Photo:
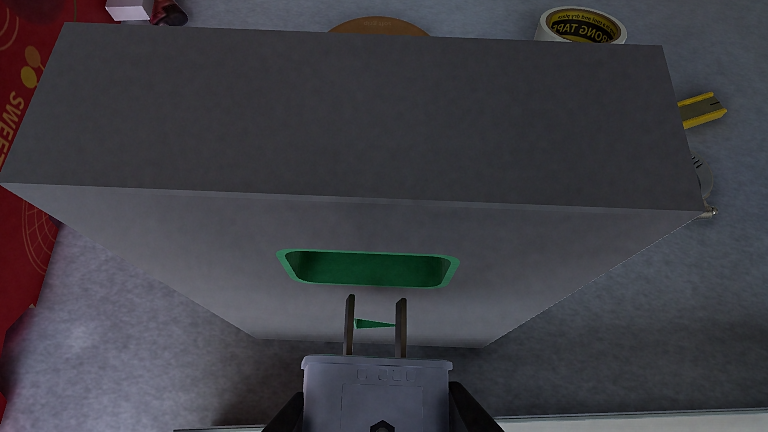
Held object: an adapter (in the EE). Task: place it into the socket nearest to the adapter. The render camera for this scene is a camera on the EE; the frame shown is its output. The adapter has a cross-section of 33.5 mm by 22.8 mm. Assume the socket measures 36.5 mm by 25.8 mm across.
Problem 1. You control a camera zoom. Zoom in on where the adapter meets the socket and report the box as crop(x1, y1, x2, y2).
crop(240, 102, 570, 432)
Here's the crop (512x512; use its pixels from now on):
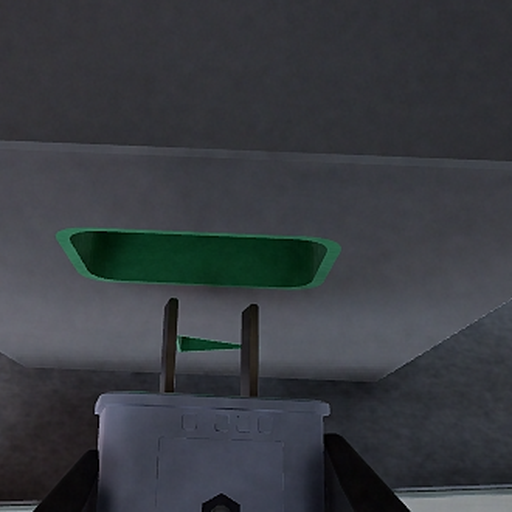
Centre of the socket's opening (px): (199, 262)
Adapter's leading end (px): (211, 304)
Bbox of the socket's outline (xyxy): [63, 229, 332, 288]
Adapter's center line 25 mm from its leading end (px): (206, 471)
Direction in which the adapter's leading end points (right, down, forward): [0.02, -0.92, 0.40]
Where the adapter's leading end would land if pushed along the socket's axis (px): (212, 279)
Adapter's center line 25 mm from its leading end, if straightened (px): (203, 471)
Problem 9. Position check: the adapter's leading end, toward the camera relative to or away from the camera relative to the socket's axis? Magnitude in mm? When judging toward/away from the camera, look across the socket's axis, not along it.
Away, 9.6 mm
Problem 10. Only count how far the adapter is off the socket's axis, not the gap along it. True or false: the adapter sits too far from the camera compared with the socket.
True
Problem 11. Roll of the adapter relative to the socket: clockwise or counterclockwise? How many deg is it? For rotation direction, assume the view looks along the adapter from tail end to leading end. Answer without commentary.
Clockwise, 11°
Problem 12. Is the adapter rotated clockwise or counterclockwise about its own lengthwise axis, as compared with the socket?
Clockwise
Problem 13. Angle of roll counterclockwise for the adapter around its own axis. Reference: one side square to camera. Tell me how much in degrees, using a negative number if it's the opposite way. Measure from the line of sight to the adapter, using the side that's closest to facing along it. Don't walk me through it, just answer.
-11
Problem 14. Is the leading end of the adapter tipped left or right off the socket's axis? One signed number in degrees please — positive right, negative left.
-1
